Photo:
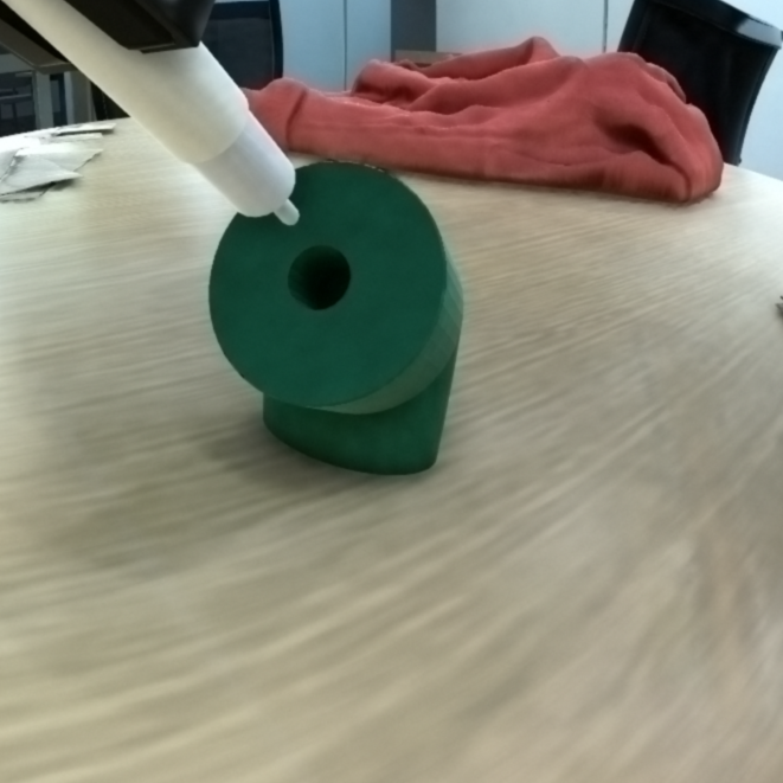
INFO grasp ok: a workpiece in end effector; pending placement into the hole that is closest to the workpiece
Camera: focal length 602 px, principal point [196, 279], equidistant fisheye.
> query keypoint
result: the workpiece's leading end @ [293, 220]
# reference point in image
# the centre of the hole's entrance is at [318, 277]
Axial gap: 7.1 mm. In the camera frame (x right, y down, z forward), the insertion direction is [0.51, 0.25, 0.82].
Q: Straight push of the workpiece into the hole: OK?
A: Not yet. Tilt the workpiece's back end 8 degrees toward the bottom of the picture, pivoting on its leading end. Shift the workpiece 0.8 mm to the right and 7.0 mm toward the bottom of the picture. Then push it straight in.
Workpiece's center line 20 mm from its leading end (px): [227, 146]
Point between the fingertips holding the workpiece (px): [29, 2]
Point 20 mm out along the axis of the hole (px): [263, 236]
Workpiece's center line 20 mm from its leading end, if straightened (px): [229, 164]
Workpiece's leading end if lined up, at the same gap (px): [301, 264]
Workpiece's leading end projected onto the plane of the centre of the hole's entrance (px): [310, 235]
